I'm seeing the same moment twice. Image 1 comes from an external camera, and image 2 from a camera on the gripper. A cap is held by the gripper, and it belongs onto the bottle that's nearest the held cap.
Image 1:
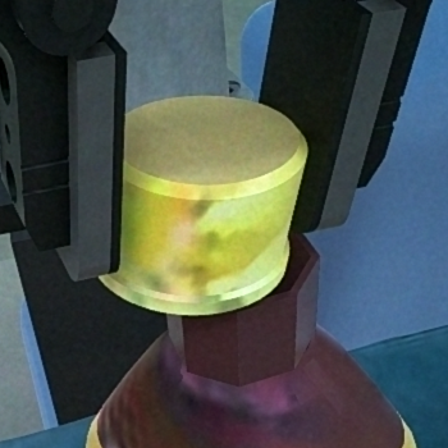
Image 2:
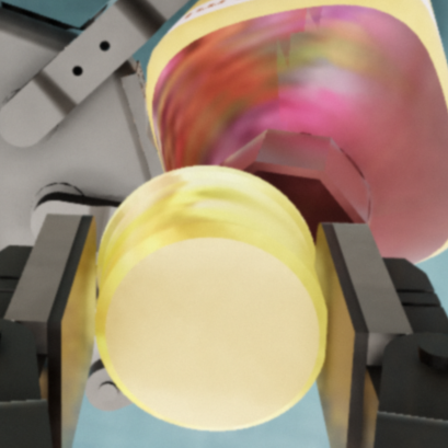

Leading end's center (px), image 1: (187, 255)
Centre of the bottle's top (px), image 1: (238, 257)
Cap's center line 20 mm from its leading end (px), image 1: (199, 152)
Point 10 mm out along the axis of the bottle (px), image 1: (237, 213)
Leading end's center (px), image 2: (207, 266)
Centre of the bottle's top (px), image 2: (279, 244)
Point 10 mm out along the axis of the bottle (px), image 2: (273, 269)
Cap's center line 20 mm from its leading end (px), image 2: (208, 325)
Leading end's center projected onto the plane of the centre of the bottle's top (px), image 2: (213, 250)
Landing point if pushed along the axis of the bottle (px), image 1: (189, 283)

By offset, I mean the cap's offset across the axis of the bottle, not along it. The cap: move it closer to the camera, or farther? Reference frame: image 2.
Closer

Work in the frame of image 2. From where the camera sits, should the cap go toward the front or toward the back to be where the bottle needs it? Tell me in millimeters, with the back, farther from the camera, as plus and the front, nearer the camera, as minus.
-4.6 mm

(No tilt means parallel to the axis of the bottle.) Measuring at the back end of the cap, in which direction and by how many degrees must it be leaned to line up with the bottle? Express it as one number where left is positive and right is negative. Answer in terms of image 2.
+9°

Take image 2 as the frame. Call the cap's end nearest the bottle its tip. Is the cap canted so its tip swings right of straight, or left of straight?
Left

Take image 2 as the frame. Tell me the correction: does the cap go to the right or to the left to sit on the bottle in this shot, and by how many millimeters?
To the right, 9.5 millimeters

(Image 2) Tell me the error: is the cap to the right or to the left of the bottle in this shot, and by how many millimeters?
To the left, 9.5 millimeters

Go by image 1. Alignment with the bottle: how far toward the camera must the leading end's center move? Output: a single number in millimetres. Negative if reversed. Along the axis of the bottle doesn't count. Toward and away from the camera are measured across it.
-5.9

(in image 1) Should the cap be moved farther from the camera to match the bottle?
Yes
